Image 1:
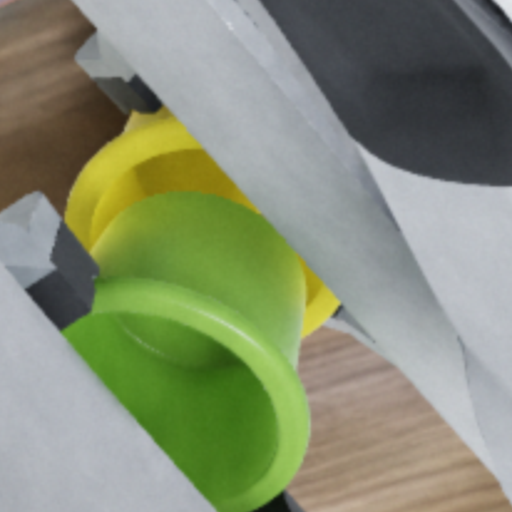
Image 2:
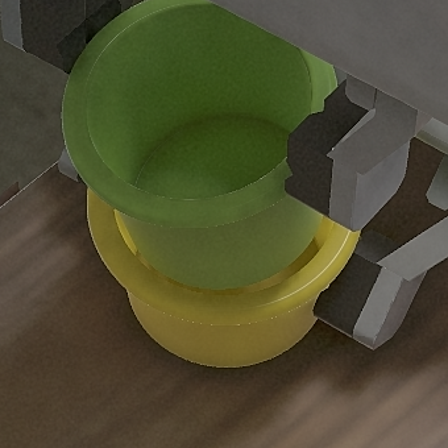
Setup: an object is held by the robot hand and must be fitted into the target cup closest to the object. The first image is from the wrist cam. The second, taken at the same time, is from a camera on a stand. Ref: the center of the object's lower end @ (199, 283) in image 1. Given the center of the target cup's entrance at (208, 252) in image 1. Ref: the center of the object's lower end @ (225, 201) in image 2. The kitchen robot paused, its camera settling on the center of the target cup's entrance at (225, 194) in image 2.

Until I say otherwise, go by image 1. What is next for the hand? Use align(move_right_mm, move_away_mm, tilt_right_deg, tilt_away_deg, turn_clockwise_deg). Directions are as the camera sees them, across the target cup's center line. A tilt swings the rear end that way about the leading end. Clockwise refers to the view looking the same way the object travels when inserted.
align(0.7, -4.0, 7, 2, 0)
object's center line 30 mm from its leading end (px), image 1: (157, 388)
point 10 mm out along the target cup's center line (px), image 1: (202, 286)
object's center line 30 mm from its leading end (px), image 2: (203, 120)
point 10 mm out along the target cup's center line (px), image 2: (224, 168)
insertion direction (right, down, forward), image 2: [-0.02, 0.45, 0.89]
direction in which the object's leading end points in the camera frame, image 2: [0.10, 0.46, 0.88]
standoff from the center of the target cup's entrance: 4.4 mm
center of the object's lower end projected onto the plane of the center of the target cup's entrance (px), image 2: (225, 211)
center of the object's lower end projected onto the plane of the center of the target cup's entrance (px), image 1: (202, 268)
